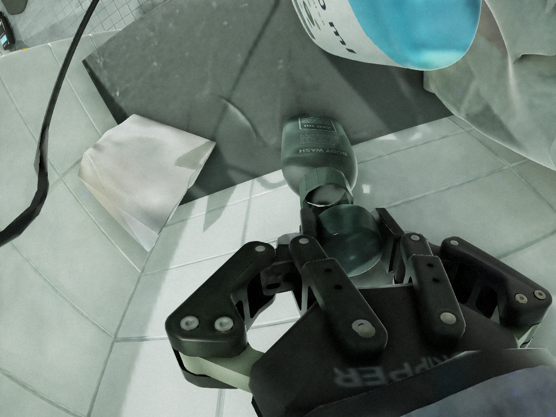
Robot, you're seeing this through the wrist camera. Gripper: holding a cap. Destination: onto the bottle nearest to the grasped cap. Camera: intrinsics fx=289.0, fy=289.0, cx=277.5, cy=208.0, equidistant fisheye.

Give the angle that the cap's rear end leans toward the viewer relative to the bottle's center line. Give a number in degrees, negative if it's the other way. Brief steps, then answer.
If it were straight, the cap would be seen about 41° from end-on
It's seen about 40° from end-on
Its rear end leans 41 - 40 = 1° toward the viewer, so its leading end points away from the viewer
=> 1
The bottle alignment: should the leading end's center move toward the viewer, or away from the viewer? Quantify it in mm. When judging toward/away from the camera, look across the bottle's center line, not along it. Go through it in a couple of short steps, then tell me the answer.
Leading end at (343, 227), bottle at (327, 205)
Gap along the axis ≈ 14.4 mm
Pushed straight on, it lands at (339, 212)
Its miss has a component of 9.7 px away from the viewer
Scale that way ≈ 1.3 px/mm
Offset = 9.7 / 1.3 = 7.5 mm
=> Toward, 7.5 mm
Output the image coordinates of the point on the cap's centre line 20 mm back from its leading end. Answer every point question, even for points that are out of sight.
(349, 251)
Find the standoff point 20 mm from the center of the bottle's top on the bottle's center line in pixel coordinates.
(331, 227)
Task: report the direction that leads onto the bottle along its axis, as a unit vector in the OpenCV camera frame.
[0.02, -0.59, 0.81]
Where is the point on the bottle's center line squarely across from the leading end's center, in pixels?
(330, 220)
